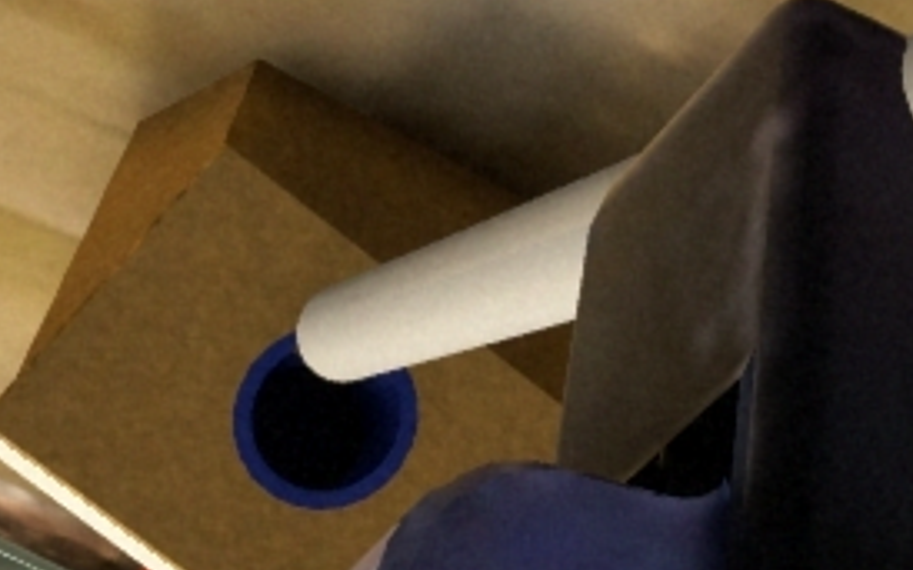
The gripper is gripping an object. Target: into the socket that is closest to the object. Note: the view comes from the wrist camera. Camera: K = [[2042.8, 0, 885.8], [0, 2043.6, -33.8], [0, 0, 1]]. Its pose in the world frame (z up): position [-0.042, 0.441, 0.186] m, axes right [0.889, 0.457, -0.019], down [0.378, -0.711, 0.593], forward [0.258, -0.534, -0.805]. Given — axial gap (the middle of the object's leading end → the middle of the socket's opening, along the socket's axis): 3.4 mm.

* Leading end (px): (296, 349)
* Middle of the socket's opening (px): (327, 415)
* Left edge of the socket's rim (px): (251, 413)
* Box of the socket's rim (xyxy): [251, 342, 400, 491]
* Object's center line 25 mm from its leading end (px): (376, 320)
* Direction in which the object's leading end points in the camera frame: [-0.50, 0.25, 0.83]
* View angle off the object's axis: 15.2 deg
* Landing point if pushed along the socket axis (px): (292, 353)
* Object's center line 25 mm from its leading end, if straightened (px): (333, 316)
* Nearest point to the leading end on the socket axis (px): (331, 412)
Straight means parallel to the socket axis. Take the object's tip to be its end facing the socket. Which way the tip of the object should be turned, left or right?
It should be turned to the right.
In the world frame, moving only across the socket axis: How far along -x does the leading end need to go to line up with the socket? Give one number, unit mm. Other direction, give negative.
-5.0
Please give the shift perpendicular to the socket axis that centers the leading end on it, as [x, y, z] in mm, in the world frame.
[5.0, -2.3, 3.6]
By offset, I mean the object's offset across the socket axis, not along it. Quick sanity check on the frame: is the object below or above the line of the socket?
Above
